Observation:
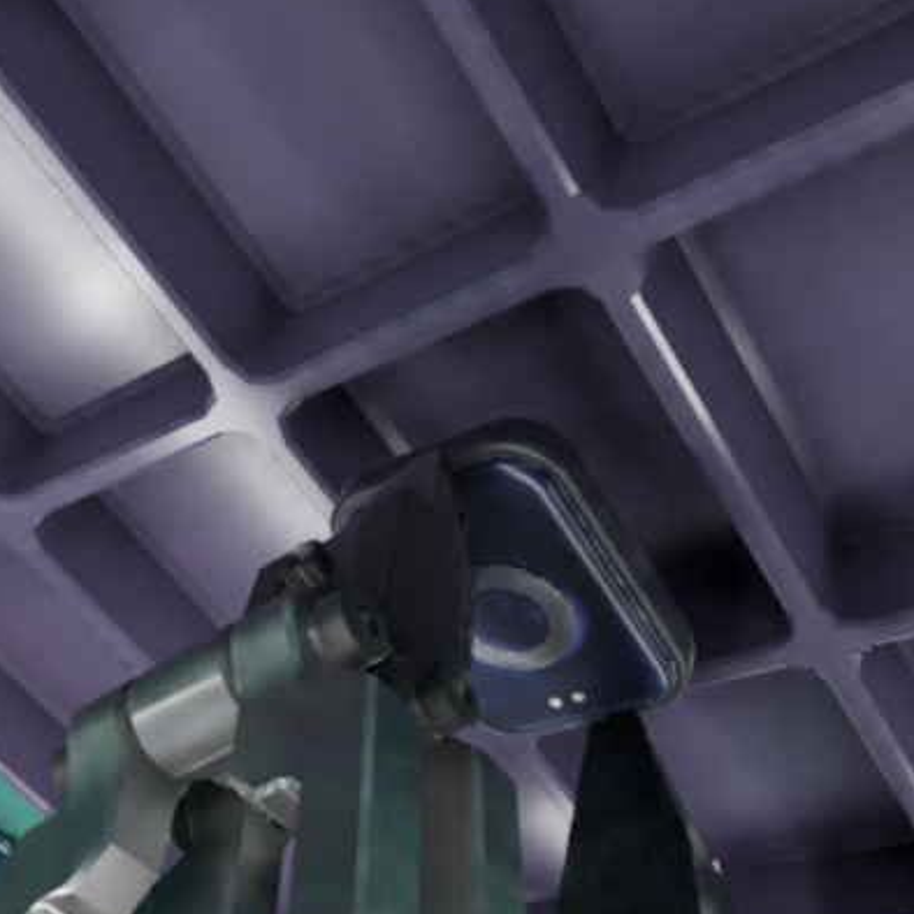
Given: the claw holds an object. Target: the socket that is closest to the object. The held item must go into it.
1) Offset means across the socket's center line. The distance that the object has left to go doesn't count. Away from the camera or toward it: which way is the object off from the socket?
away

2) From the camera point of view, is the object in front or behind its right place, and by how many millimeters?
Behind, 2.6 mm
